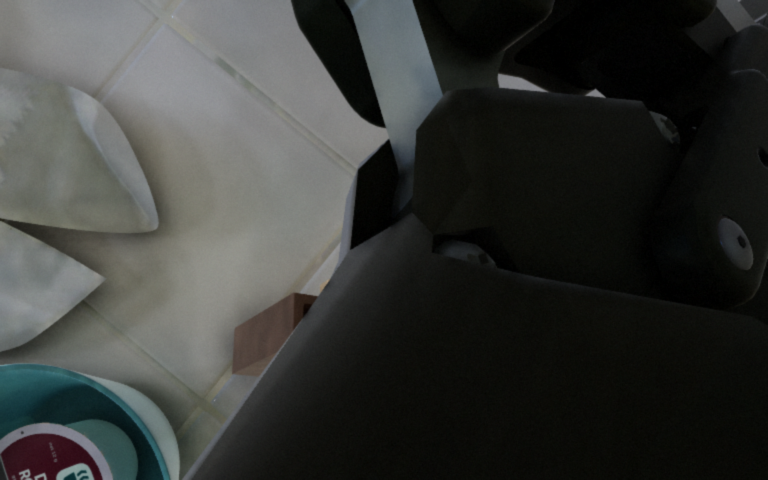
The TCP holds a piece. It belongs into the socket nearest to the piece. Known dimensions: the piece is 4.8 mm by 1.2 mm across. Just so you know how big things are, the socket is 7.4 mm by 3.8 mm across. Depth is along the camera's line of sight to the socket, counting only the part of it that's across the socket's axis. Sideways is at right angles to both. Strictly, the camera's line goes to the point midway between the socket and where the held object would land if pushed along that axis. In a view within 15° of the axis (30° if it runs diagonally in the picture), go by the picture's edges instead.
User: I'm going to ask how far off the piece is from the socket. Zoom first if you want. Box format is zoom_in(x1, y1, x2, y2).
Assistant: zoom_in(260, 250, 360, 350)
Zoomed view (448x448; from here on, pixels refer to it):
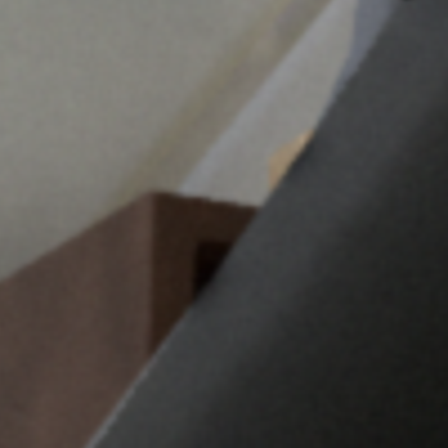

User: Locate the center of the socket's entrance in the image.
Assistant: (217, 289)

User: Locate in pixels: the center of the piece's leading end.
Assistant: (276, 185)

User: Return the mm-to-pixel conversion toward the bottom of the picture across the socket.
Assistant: 13.5

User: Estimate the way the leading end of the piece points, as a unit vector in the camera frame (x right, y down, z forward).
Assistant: [-0.61, 0.36, 0.71]

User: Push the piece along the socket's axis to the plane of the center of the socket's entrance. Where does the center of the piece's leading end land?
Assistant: (234, 209)

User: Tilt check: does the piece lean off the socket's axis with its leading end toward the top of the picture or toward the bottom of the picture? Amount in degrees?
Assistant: Unclear from this view: probably between 29° up and 5° down. A closer look or another angle would help.

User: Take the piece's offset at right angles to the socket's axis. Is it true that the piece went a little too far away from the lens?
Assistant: Yes

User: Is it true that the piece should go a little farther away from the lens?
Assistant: No

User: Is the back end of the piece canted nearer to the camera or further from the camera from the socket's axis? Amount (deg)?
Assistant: Hard to tell from this view: probably between 14° nearer and 19° further. I'd look again from closer, or from another side.

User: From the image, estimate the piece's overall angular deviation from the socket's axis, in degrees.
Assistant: 8°
